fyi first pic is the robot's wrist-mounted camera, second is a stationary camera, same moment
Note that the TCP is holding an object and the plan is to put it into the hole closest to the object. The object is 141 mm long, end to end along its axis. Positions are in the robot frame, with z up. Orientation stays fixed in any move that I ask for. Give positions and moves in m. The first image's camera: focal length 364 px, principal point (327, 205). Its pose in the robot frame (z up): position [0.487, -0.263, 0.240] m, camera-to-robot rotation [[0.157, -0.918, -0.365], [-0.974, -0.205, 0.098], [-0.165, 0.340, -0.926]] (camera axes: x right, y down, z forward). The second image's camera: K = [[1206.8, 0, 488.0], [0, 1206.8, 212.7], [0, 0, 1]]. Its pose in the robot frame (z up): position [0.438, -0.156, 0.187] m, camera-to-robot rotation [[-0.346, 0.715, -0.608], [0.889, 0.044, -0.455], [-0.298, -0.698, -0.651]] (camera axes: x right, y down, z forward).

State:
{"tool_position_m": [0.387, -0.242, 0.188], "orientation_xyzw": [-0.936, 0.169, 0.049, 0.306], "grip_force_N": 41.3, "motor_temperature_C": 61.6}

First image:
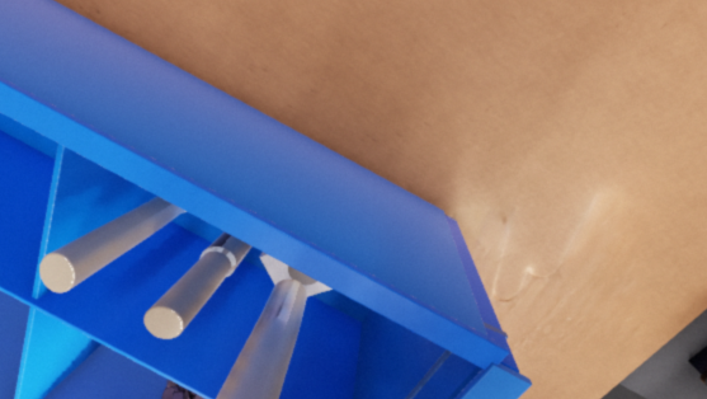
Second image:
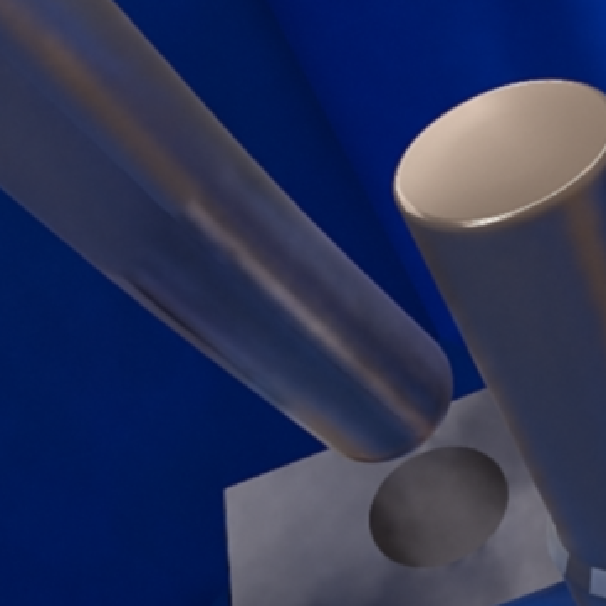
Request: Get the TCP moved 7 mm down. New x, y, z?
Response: [0.387, -0.242, 0.181]
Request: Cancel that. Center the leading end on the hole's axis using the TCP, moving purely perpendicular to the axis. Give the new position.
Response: [0.387, -0.244, 0.188]
